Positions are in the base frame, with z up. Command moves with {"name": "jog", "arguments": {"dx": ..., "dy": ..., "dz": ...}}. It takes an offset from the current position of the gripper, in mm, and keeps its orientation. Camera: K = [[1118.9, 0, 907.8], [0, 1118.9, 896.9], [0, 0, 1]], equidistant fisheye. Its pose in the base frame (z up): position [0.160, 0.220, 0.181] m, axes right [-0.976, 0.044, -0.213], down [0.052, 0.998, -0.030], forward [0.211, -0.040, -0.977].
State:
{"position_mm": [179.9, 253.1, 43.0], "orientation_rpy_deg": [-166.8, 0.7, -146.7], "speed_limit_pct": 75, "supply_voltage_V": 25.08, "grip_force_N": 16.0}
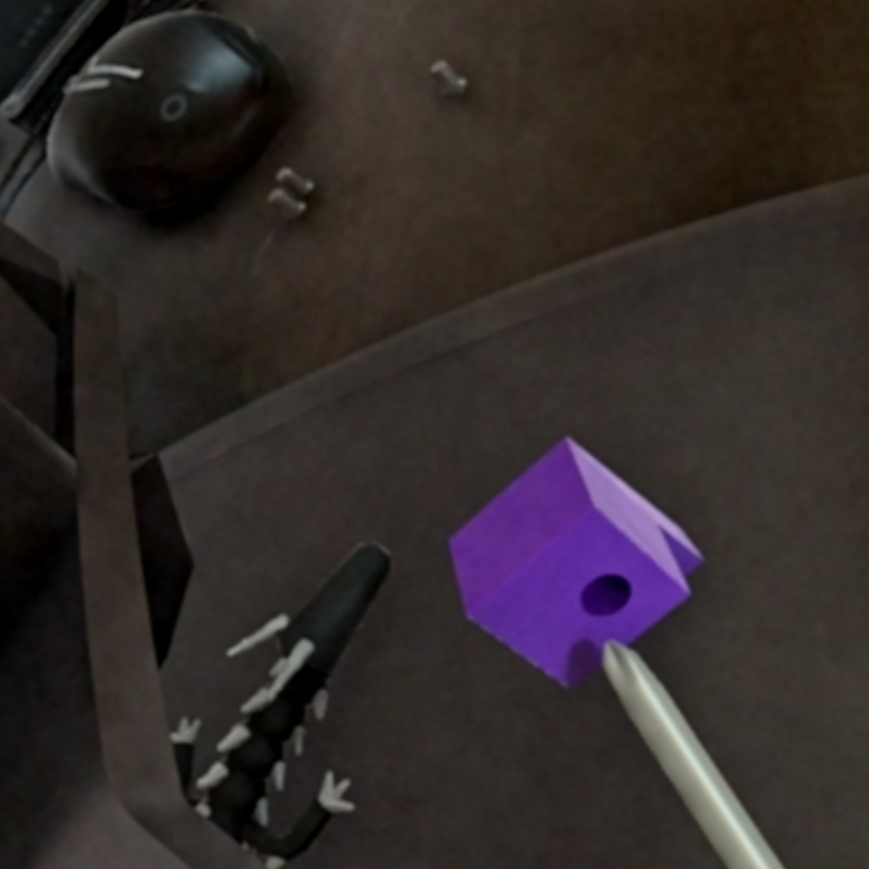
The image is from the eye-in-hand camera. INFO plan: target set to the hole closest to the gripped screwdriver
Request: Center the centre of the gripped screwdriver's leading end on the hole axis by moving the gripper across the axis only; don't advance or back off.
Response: {"name": "jog", "arguments": {"dx": -1.9, "dy": -1.2, "dz": 0.3}}
